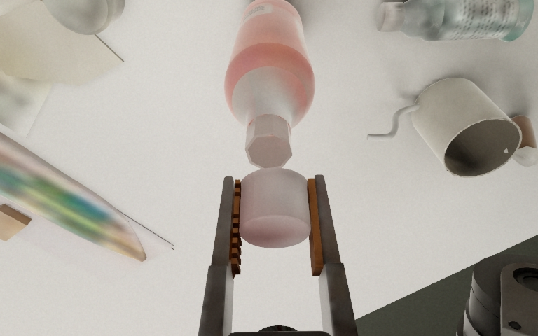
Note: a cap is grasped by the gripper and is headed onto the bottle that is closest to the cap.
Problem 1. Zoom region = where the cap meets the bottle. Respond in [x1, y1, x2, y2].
[210, 90, 390, 270]
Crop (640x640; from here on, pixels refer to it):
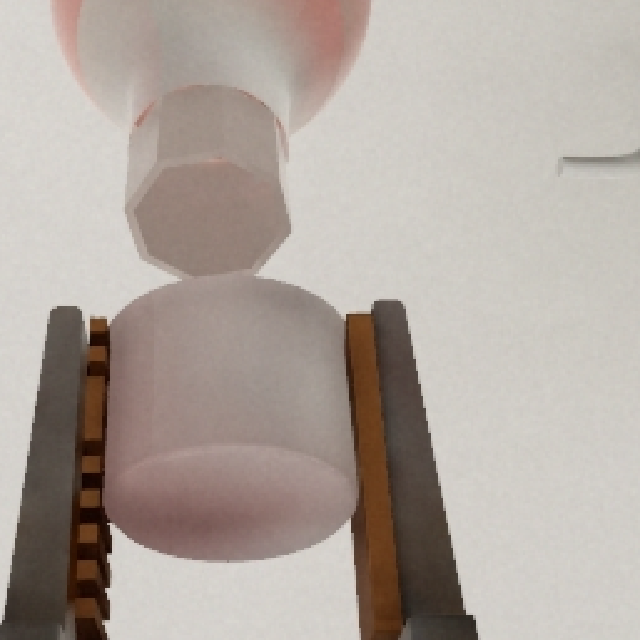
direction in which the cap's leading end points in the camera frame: [-0.01, -0.79, 0.61]
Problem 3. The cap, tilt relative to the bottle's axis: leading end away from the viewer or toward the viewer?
toward
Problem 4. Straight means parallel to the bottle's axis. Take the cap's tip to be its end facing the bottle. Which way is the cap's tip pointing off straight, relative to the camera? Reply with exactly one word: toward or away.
toward
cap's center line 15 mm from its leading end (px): (229, 455)
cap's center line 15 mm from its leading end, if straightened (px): (228, 437)
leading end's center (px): (226, 351)
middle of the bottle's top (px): (208, 220)
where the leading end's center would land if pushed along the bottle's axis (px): (224, 231)
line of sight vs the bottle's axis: 36°
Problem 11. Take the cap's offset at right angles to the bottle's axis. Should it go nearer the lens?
Yes
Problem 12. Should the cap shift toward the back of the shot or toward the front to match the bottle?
Toward the front
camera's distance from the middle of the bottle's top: 16.5 cm
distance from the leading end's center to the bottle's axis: 3.2 mm
